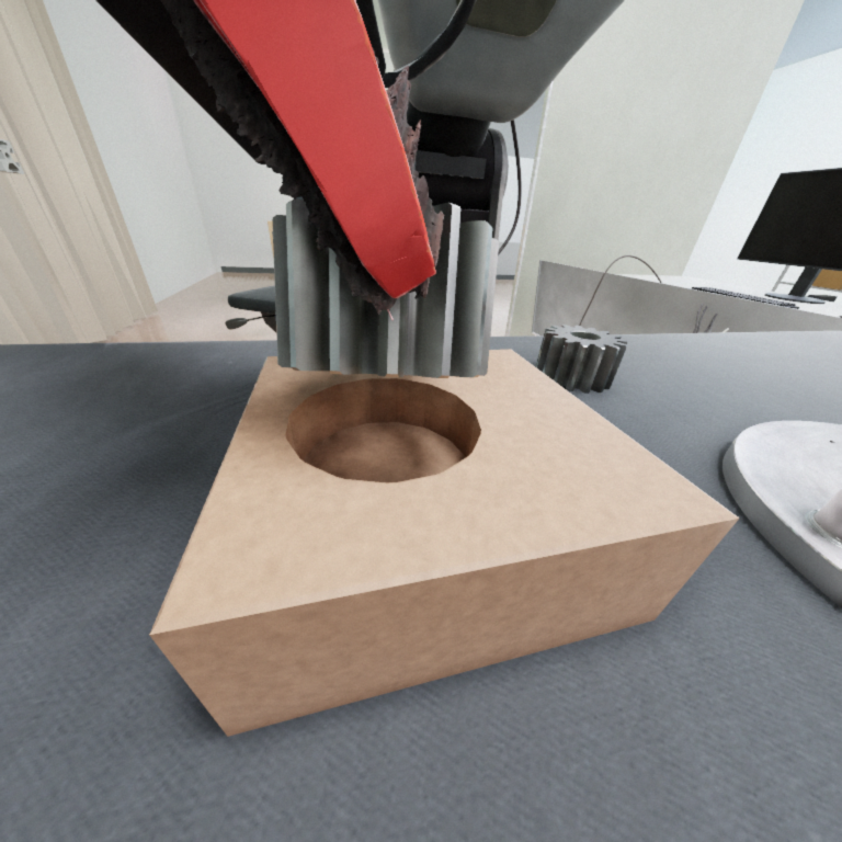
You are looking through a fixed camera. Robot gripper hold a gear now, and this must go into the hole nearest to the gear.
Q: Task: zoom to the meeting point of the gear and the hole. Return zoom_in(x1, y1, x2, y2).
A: zoom_in(110, 190, 500, 580)
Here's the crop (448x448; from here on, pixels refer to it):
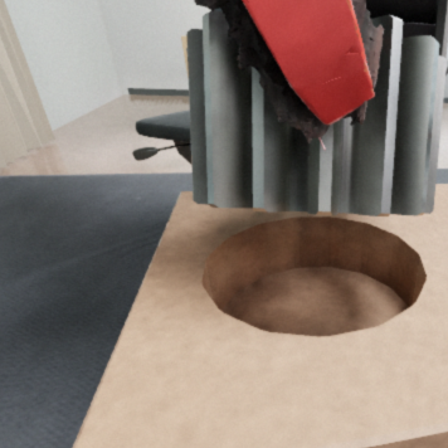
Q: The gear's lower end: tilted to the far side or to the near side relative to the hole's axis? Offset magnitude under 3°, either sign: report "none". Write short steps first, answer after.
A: If it were straight, the gear would be seen about 67° from end-on
It's seen about 87° from end-on
Its back end leans 87 - 67 = 20° to the far side, so its lower end points to the near side
=> near side
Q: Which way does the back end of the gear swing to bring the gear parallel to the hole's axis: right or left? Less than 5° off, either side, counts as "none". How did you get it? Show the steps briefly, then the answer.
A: Lower end at [317, 206]
10 mm back along its center line: [319, 151]
If it were straight, that would be at [317, 152]
The difference has a component of 1.6 px right
At about 5.68 px/mm, that's 1.6 / 5.68 = 0.3 mm
Its back end leans asin(0.3 / 10) = 2° that way, so its lower end points left
=> none
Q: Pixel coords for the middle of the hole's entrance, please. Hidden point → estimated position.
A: [317, 261]
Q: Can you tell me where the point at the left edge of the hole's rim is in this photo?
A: [205, 261]
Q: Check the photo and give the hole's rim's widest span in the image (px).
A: 224
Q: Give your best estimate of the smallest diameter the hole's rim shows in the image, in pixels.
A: 119
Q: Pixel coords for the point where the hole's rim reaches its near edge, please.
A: [317, 336]
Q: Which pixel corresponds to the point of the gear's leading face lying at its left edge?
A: [198, 201]
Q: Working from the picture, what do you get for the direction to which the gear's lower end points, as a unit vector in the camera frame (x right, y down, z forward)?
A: [-0.05, 0.98, 0.20]
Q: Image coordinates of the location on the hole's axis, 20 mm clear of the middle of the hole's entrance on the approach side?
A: [317, 165]
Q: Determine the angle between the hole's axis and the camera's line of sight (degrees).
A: 59
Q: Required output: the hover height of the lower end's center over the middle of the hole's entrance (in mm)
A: 12.2
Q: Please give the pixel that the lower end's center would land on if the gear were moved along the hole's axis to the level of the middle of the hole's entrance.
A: [317, 262]
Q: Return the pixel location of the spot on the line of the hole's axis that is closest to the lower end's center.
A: [317, 206]
